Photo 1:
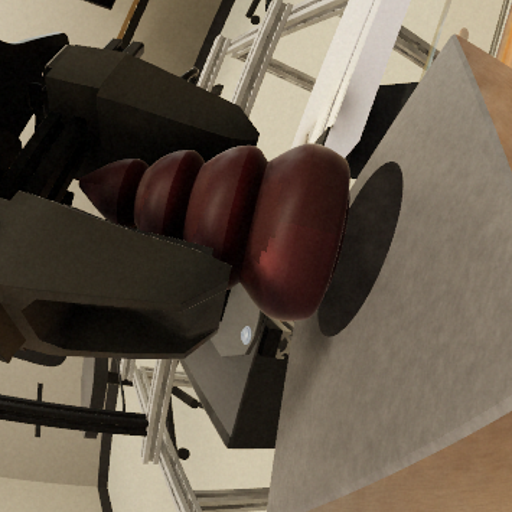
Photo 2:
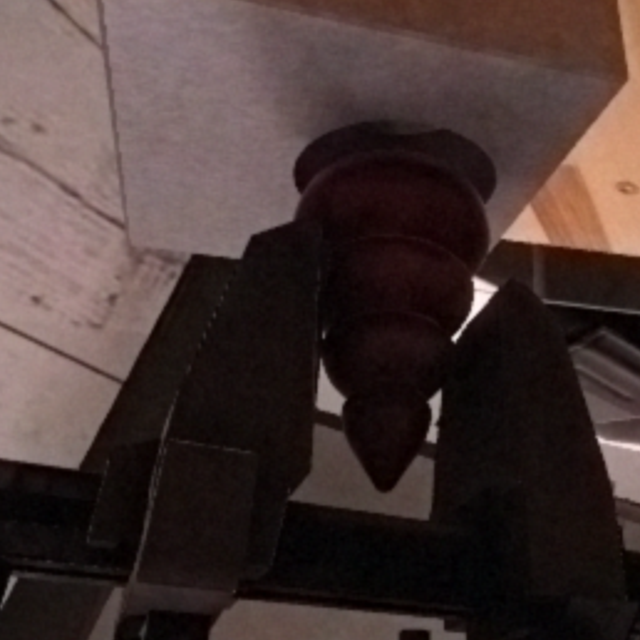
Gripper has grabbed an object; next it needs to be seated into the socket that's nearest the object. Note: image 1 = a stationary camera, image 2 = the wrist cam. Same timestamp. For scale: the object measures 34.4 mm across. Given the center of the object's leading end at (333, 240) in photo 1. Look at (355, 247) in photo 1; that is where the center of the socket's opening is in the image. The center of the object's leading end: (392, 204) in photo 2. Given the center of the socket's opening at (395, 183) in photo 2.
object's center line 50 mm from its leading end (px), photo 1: (90, 184)
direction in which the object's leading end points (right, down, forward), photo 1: [0.95, 0.22, 0.24]
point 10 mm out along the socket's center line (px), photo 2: (394, 231)
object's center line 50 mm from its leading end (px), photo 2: (384, 474)
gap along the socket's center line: 4.6 mm
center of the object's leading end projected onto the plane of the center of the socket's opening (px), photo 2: (393, 182)
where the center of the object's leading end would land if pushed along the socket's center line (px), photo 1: (355, 249)
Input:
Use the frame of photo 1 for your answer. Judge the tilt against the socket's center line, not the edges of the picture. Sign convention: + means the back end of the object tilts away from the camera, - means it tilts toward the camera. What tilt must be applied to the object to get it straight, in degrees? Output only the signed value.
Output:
-4
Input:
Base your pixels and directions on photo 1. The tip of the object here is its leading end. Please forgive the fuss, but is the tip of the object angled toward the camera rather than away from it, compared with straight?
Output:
Yes
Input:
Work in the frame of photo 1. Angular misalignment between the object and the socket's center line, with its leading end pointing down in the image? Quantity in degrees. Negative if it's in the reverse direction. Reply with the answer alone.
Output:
-8
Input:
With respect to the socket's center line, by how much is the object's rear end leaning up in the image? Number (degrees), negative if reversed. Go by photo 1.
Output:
-8
